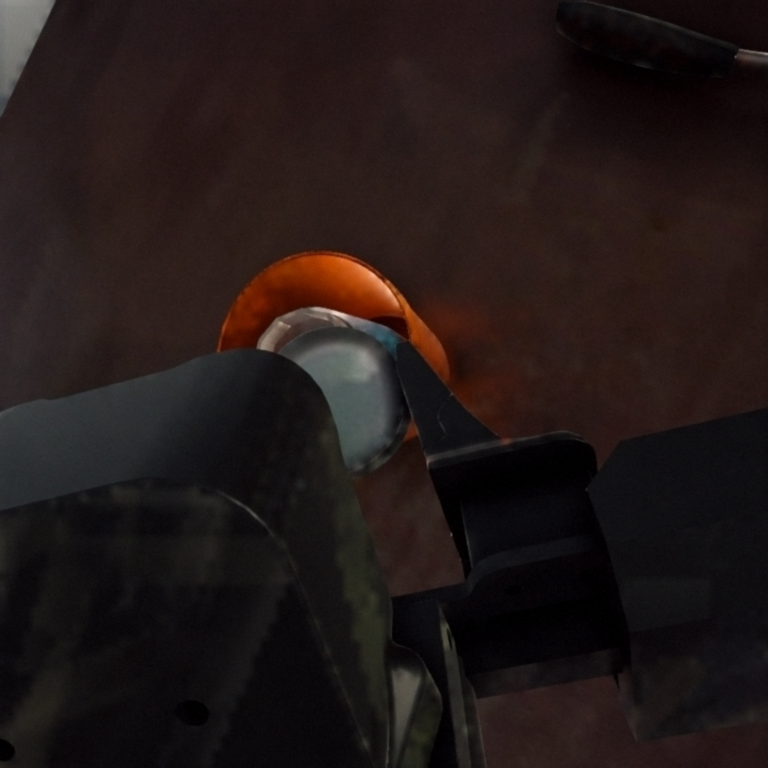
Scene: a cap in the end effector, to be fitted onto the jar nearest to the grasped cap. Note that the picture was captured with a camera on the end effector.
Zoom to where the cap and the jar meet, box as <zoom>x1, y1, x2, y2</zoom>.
<zoom>250, 210, 610, 570</zoom>
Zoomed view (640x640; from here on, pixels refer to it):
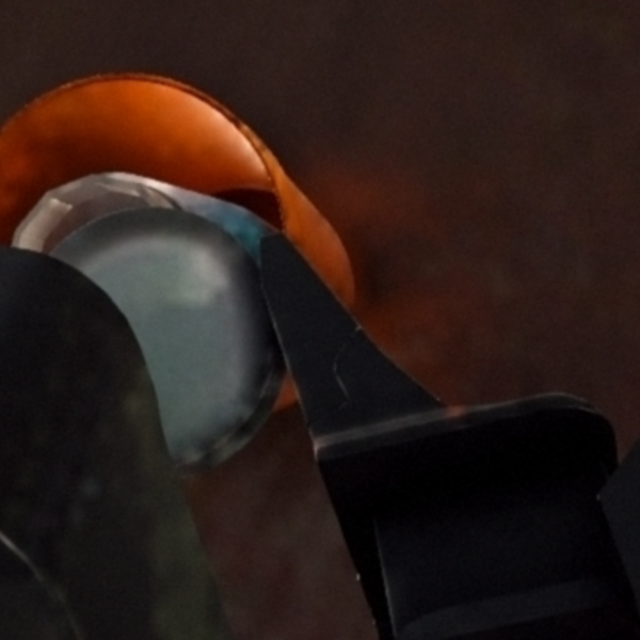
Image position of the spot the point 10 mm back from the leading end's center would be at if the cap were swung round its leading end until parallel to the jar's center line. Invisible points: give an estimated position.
(136, 348)
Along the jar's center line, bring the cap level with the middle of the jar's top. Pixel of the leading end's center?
(190, 355)
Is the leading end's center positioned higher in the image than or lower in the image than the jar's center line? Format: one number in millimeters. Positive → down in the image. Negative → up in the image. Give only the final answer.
10.6
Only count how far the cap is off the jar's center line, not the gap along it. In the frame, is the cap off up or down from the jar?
down
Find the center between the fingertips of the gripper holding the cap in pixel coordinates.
(132, 296)
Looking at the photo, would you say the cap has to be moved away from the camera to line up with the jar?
Yes
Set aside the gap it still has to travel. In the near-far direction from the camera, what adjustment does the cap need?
Move it farther from the camera.
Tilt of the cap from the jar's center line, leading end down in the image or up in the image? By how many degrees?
11 degrees down
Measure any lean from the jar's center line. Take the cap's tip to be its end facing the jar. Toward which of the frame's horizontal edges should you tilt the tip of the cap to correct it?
Toward the top edge
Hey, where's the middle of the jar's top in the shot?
(92, 273)
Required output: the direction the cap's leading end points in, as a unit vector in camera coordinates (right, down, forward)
[0.19, 0.26, 0.95]
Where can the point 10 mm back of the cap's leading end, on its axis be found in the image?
(145, 337)
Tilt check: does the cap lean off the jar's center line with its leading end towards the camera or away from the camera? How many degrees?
6 degrees away
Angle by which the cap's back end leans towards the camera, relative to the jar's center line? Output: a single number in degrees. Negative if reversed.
6
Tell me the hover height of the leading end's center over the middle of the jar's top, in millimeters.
13.0
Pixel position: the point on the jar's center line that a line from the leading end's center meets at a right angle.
(59, 265)
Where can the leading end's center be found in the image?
(161, 351)
